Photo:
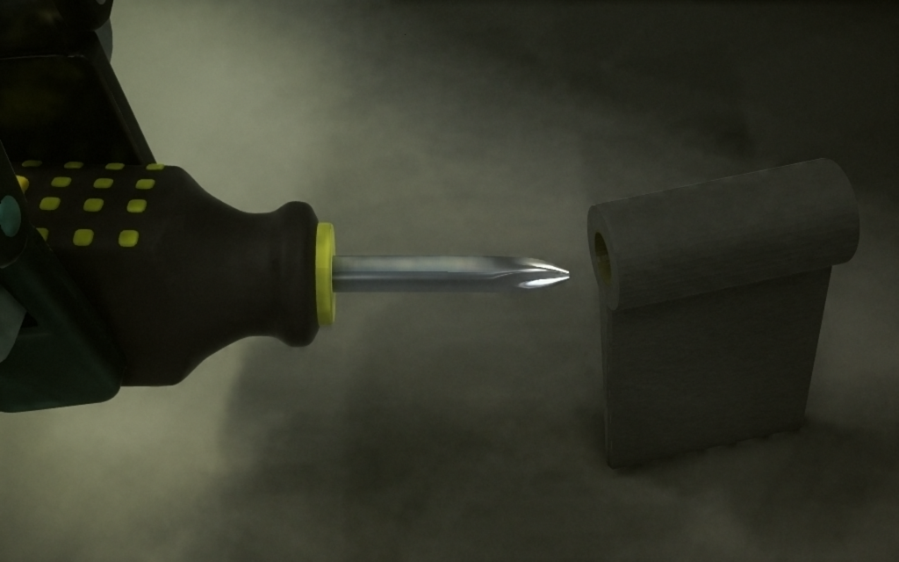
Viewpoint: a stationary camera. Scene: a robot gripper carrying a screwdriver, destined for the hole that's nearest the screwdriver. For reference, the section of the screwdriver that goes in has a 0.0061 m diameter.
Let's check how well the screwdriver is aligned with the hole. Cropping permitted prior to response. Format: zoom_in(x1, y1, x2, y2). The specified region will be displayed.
zoom_in(430, 180, 660, 410)
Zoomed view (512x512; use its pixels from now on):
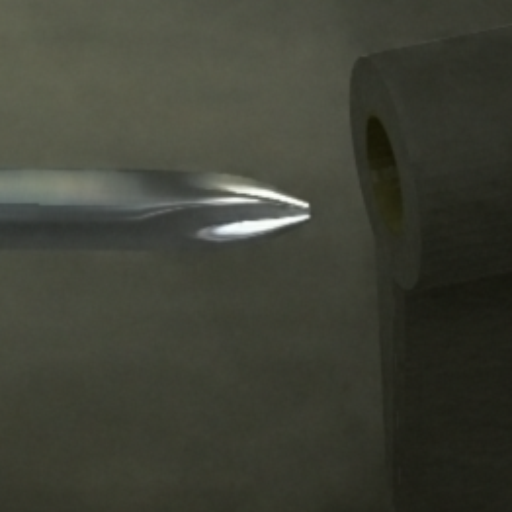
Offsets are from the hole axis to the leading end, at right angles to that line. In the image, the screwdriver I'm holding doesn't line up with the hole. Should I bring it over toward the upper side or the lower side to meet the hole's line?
upper
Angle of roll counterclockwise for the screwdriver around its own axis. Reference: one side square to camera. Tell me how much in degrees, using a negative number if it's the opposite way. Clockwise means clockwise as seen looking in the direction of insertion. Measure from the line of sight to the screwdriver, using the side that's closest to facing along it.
-27
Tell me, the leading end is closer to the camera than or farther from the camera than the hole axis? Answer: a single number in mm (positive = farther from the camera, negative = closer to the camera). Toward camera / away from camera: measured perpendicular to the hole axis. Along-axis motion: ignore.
0.5
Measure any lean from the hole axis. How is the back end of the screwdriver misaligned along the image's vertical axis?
Tilted up
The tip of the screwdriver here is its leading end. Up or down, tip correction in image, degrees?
Up 12°
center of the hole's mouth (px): (383, 173)
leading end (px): (308, 212)
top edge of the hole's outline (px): (371, 115)
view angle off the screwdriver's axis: 80 degrees
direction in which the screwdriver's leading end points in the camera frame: [1.00, 0.01, 0.06]
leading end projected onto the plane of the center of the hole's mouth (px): (387, 196)
